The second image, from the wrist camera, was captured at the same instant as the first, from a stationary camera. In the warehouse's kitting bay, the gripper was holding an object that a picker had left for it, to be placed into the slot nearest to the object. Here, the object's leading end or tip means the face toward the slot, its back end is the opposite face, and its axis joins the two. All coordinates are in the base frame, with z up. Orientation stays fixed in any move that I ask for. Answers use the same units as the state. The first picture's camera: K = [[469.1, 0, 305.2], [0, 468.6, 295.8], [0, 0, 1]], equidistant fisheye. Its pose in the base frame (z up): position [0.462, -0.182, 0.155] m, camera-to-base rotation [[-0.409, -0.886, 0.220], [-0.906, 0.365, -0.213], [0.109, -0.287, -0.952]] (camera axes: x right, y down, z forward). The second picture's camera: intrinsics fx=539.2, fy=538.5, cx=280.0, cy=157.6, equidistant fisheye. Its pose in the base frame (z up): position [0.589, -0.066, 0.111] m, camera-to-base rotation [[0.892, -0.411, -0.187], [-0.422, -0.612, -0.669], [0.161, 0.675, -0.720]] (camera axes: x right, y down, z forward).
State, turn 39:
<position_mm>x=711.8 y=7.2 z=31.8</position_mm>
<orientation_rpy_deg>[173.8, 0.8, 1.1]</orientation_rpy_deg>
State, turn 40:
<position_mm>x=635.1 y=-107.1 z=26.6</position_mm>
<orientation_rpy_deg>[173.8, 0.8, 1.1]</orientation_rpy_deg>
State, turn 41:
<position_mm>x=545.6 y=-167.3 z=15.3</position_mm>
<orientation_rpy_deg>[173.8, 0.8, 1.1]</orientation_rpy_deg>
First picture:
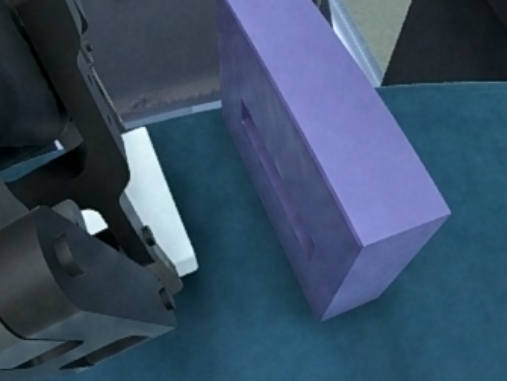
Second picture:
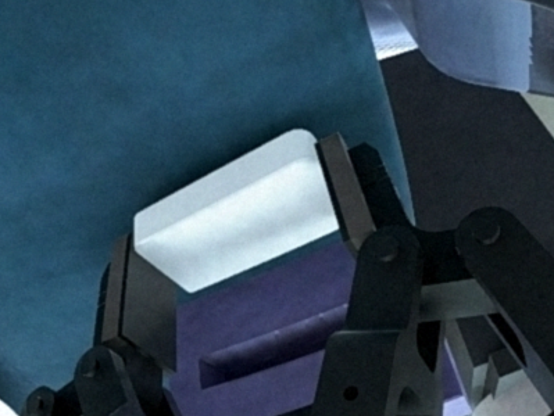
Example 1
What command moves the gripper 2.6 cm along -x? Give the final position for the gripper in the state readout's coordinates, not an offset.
x=519.6 y=-167.3 z=15.3
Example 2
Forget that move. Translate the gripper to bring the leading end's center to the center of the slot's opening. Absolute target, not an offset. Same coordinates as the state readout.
x=529.2 y=-198.5 z=32.4
